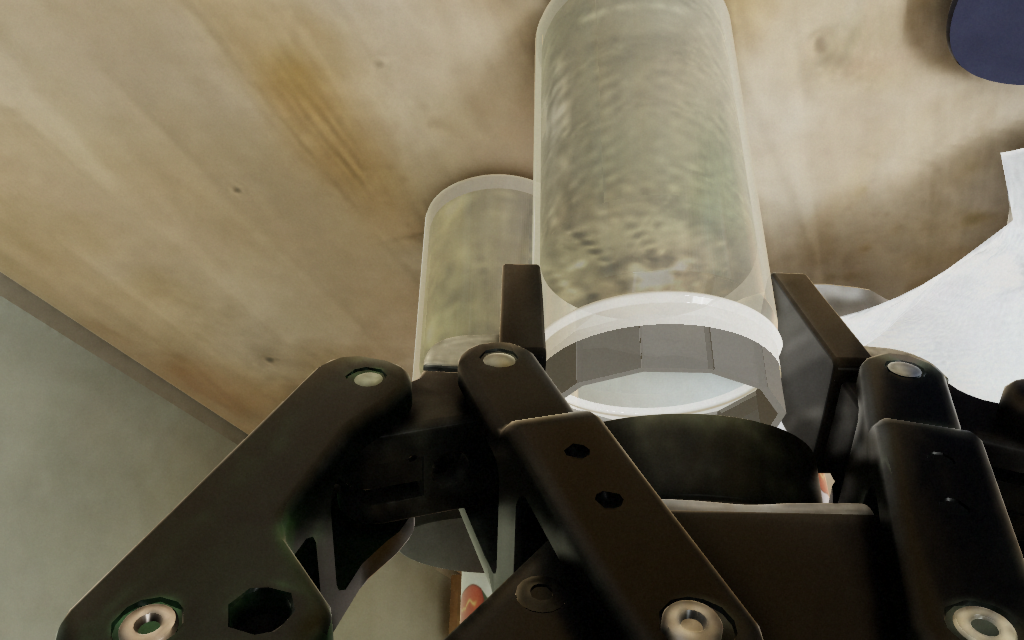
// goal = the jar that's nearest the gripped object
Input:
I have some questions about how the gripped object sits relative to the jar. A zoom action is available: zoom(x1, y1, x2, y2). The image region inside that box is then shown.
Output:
zoom(420, 210, 850, 640)
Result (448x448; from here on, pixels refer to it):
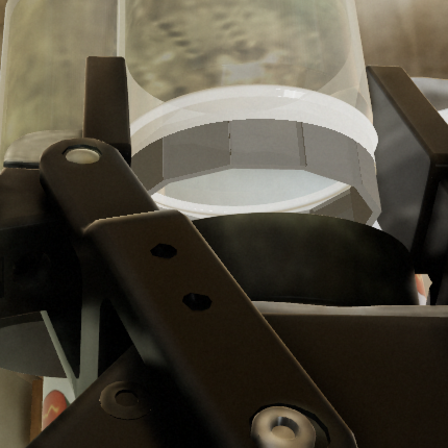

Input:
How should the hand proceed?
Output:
Move the gripped object 1.8 mm away from the camera. Then guide it straight on.

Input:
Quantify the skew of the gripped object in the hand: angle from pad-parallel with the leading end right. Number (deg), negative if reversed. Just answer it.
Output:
0
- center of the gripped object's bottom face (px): (254, 275)
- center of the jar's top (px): (248, 224)
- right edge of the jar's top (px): (379, 215)
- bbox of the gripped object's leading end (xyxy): [103, 211, 412, 323]
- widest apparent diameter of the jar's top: 255 px
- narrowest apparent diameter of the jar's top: 105 px
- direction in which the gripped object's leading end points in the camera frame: [0.02, -0.86, 0.51]
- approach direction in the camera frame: [0.01, -0.85, 0.52]
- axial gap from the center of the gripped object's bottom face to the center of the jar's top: 10.0 mm
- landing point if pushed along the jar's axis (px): (249, 220)
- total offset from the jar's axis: 1.9 mm
